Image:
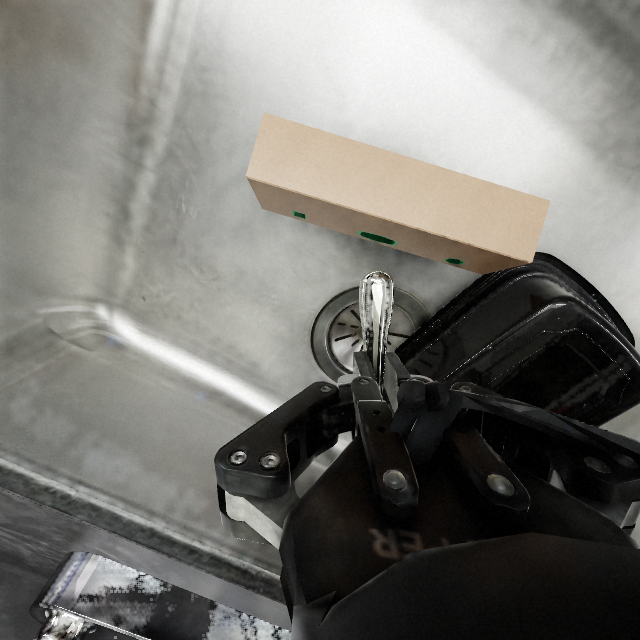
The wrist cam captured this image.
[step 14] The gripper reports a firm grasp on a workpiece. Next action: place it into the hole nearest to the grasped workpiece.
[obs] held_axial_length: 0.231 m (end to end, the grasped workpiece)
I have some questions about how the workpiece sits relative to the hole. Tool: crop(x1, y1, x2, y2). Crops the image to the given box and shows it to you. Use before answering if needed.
crop(290, 220, 480, 410)
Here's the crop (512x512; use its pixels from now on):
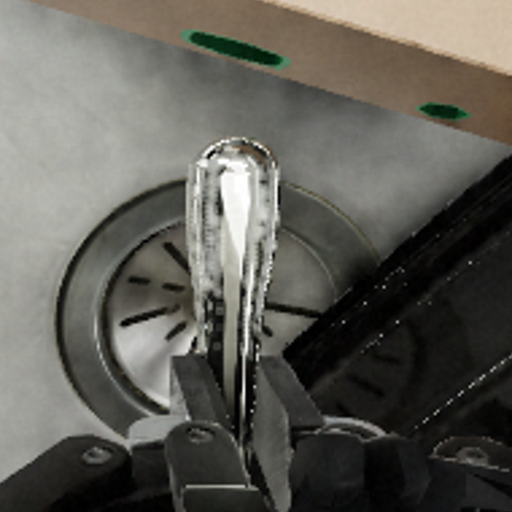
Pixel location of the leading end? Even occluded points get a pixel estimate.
(234,134)
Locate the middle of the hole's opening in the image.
(235,49)
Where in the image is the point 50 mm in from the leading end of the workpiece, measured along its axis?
(228,355)
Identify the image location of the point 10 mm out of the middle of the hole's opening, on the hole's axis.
(223,91)
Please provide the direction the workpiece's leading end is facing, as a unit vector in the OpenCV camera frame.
[0.01, -0.99, -0.11]
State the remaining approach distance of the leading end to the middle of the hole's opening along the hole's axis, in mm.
20.0 mm
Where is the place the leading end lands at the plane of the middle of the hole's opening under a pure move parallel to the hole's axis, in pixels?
(259,48)
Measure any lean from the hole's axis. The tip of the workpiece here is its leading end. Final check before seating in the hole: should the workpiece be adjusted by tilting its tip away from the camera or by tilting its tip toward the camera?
It should be adjusted by tilting its tip 8° away from the camera.
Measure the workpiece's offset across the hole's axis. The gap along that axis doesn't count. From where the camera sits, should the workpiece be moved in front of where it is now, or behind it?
behind
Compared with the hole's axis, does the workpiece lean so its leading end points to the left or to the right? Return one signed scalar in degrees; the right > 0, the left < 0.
-15
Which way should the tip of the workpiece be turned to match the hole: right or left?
Right
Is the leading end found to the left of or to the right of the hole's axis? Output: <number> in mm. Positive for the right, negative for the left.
5.1
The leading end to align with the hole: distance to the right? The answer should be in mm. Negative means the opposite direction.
-5.1
